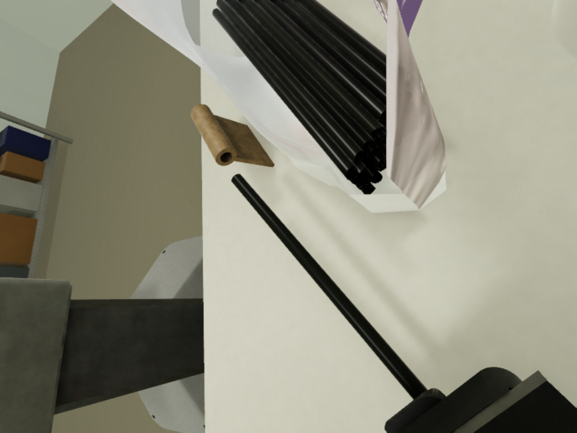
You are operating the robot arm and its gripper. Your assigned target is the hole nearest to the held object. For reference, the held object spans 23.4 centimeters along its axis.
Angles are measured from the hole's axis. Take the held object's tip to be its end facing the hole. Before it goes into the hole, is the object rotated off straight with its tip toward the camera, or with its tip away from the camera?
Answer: It's rotated with its tip toward the camera.
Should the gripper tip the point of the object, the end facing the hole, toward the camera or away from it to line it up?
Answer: Away from it
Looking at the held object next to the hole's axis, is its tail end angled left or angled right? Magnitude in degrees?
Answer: Right, 8°
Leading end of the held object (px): x=236, y=178
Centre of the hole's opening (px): x=226, y=157
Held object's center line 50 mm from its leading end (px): x=276, y=224
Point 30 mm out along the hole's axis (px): x=241, y=183
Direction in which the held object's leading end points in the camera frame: [-0.60, -0.67, 0.44]
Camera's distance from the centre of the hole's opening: 24.6 cm
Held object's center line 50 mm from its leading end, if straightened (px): x=266, y=230
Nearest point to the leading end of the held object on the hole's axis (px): x=238, y=178
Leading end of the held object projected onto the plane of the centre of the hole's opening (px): x=224, y=157
